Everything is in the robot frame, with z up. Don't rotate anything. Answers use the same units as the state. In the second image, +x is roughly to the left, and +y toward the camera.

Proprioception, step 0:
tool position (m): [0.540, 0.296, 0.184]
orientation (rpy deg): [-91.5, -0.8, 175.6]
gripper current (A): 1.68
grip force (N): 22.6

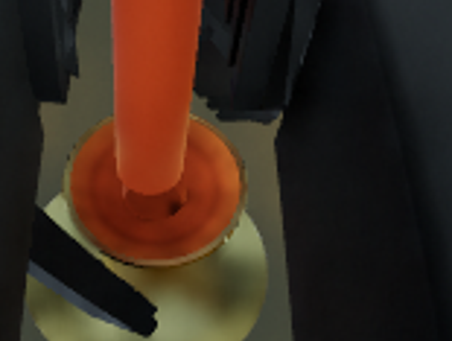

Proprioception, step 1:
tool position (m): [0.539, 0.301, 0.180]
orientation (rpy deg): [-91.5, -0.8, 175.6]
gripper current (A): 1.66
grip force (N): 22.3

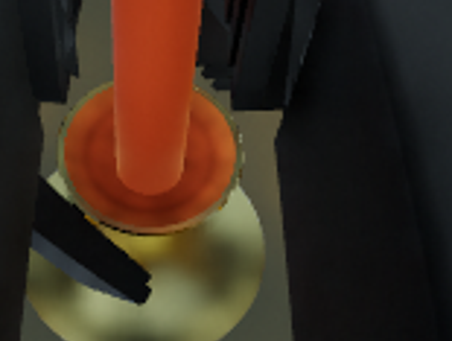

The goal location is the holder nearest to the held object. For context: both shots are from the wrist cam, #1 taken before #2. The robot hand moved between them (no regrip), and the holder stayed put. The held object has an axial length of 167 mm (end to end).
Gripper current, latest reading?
1.66 A
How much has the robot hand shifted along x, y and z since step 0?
[-0.001, 0.005, -0.004]
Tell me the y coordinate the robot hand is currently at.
0.301
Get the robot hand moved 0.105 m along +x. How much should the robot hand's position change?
[0.105, 0.000, 0.000]
